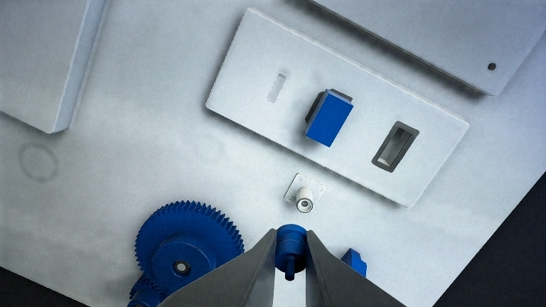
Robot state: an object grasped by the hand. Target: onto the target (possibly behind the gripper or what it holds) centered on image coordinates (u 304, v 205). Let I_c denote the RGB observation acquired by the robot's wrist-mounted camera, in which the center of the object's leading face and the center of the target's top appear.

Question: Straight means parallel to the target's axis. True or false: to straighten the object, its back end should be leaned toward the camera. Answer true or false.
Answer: true

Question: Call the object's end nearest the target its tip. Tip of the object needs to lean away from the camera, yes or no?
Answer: Yes

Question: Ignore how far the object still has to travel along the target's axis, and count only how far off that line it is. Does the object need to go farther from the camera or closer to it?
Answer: Closer to the camera, by 3 mm.

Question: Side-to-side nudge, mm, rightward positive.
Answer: 6 mm
